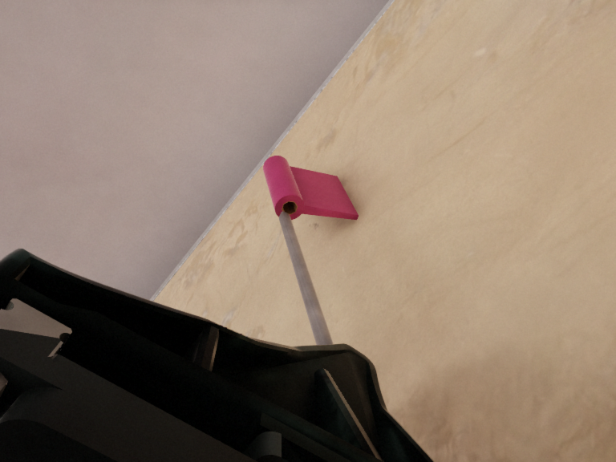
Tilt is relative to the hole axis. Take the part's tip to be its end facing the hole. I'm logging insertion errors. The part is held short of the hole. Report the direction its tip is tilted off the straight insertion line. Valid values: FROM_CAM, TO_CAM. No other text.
FROM_CAM
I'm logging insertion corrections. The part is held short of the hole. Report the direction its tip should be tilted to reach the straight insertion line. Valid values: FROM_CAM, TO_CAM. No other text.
TO_CAM
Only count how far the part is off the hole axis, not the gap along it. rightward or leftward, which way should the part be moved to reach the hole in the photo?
rightward
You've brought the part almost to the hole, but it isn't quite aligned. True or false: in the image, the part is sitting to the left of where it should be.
True
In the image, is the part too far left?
Yes
